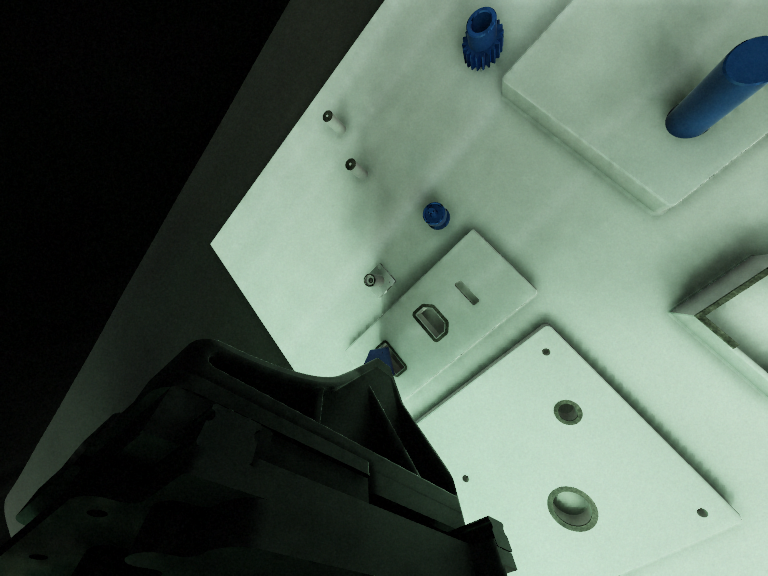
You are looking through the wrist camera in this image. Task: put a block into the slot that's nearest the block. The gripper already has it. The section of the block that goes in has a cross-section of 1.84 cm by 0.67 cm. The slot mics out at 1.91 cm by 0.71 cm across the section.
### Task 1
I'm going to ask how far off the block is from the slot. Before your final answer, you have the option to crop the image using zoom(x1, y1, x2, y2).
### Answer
zoom(340, 310, 440, 410)
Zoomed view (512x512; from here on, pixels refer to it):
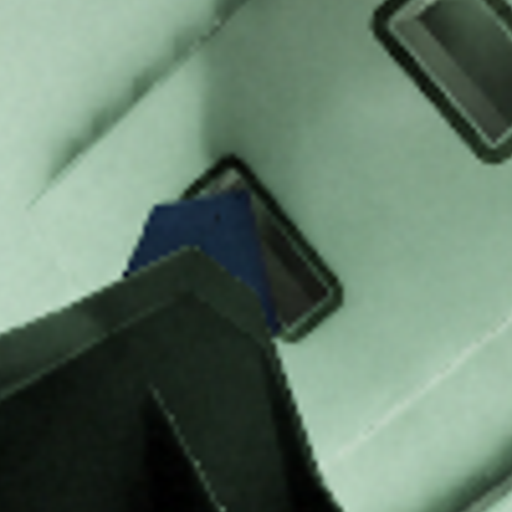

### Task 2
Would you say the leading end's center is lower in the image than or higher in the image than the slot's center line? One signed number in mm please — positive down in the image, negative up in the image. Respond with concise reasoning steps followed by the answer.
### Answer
Leading end at (239, 262), slot at (258, 248)
Gap along the axis ≈ 1.3 mm
Pushed straight in, it lands at (243, 259)
Its miss has a component of 13.0 px down in the image
Scale that way ≈ 7.91 px/mm
Offset = 13.0 / 7.91 = 1.6 mm
Answer: 1.6

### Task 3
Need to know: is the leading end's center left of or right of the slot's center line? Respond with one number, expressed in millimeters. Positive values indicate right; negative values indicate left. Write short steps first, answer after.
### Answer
Leading end at (239, 262), slot at (258, 248)
Gap along the axis ≈ 1.3 mm
Pushed straight in, it lands at (243, 259)
Its miss has a component of 15.2 px left
Scale that way ≈ 7.4 px/mm
Offset = 15.2 / 7.4 = 2.1 mm
Answer: -2.1

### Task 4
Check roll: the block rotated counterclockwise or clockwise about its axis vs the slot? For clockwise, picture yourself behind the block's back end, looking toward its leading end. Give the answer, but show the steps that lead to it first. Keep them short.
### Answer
Across its leading end, its midline runs from (224, 190) to (255, 334)
Matched to the slot, that would run from (193, 205) to (287, 320)
So it's rolled about 30° clockwise
Answer: clockwise
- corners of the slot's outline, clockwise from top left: (192, 205), (230, 171), (327, 292), (287, 326)
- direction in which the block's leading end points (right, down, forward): [0.34, -0.04, 0.94]
